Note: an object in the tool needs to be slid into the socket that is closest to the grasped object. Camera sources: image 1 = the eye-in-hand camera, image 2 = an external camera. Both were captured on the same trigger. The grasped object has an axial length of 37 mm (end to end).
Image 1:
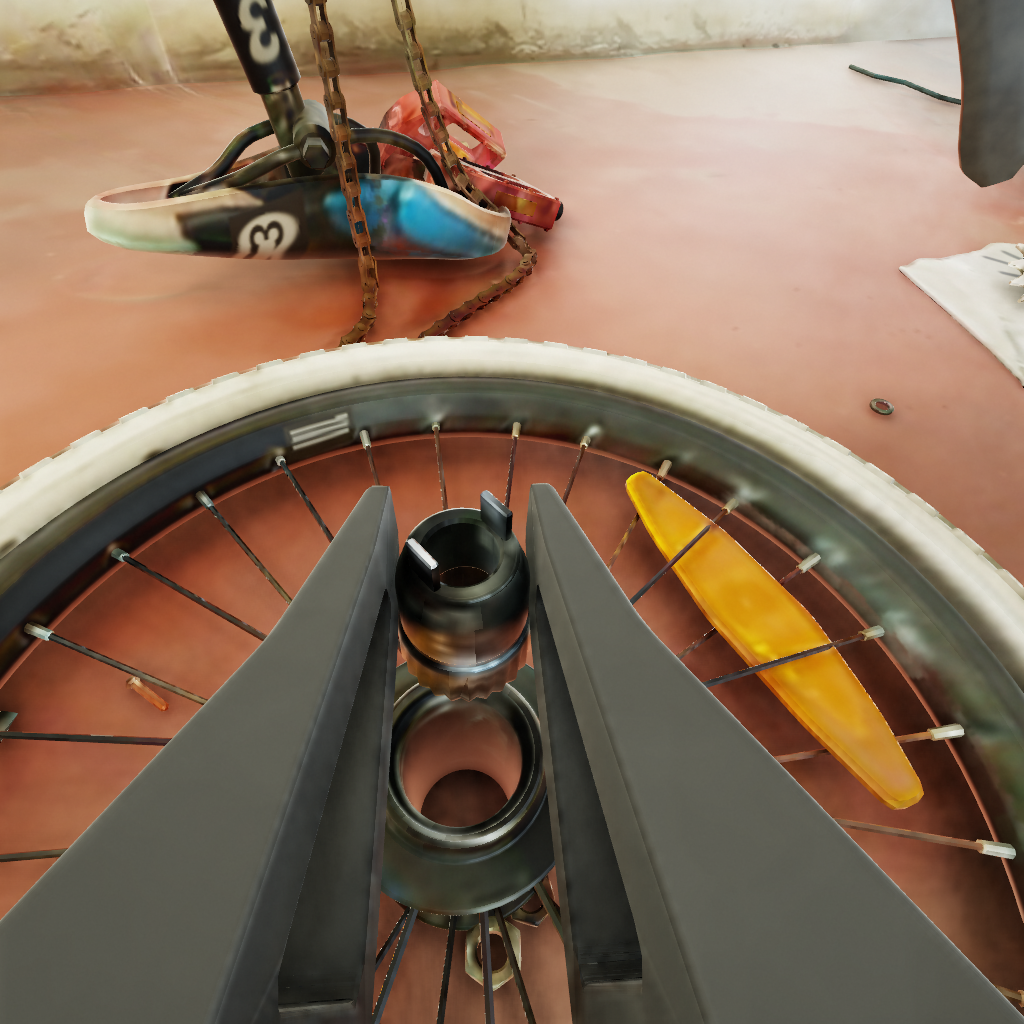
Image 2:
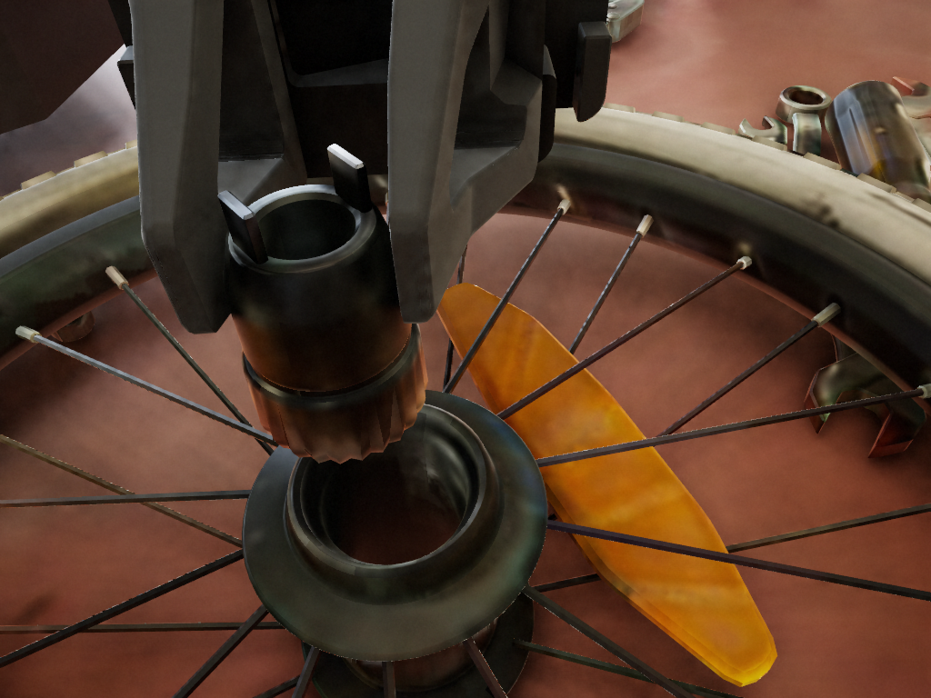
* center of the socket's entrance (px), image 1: (460, 750)
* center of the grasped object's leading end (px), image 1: (466, 645)
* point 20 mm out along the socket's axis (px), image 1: (457, 717)
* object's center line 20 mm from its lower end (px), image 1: (463, 590)
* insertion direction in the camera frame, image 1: [-0.04, 0.63, 0.77]
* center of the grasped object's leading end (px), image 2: (345, 402)
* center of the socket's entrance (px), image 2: (390, 478)
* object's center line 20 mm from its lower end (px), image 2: (321, 298)
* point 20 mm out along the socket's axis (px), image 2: (376, 411)
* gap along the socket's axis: 33.5 mm
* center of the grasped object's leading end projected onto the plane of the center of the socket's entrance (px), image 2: (375, 520)
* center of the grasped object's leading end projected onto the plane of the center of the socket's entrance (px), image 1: (469, 711)
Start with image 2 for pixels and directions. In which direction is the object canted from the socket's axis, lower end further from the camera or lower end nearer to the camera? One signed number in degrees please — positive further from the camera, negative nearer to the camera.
0
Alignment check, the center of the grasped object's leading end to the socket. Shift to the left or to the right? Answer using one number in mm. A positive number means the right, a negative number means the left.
+4.2
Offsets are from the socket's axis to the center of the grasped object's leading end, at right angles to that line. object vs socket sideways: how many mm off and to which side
4.2 mm, left
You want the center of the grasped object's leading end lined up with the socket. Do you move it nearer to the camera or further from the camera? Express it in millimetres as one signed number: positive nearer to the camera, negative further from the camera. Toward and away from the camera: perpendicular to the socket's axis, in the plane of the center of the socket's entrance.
-7.9
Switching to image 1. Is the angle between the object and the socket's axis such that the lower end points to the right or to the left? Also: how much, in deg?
1 degree right
